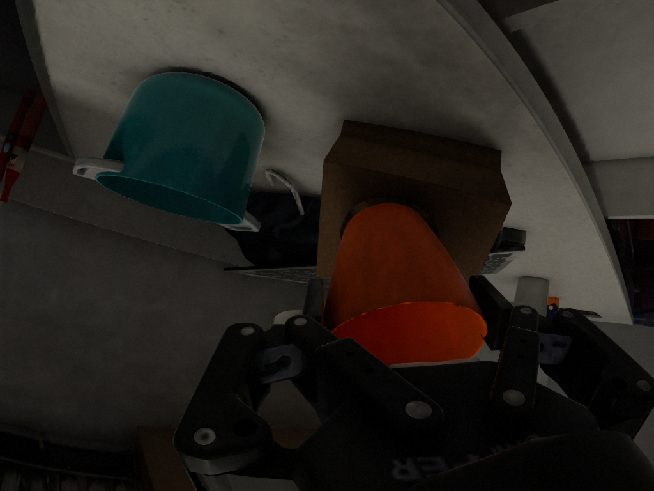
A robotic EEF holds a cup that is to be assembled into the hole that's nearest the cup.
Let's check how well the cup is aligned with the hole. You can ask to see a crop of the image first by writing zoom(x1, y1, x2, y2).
zoom(250, 100, 560, 410)
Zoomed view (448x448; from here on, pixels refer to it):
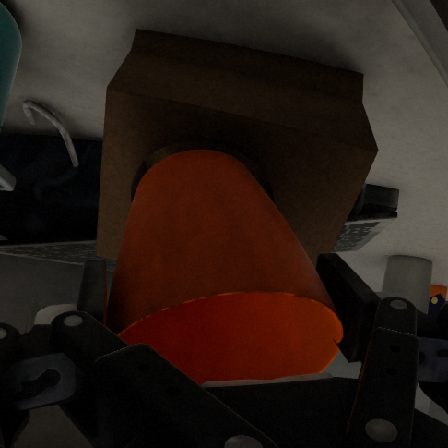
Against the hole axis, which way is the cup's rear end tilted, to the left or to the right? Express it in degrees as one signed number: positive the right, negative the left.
16
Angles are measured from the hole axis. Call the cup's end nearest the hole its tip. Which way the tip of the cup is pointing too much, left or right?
It points too much to the left.
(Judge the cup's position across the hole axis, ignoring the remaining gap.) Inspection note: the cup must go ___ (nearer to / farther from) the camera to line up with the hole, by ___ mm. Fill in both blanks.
Farther from, 8.6 mm
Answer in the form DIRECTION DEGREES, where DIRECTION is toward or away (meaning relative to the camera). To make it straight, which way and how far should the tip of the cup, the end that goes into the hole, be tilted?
away 2
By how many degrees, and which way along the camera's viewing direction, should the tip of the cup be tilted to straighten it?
2° away from the camera
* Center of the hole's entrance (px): [201, 203]
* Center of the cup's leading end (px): [194, 196]
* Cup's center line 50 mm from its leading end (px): [212, 292]
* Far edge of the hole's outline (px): [190, 254]
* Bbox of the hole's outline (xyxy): [130, 141, 274, 256]
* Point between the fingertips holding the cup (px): [209, 271]
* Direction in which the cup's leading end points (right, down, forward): [0.00, -0.68, 0.73]
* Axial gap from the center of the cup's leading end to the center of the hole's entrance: 7.0 mm
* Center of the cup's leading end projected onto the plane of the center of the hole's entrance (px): [197, 186]
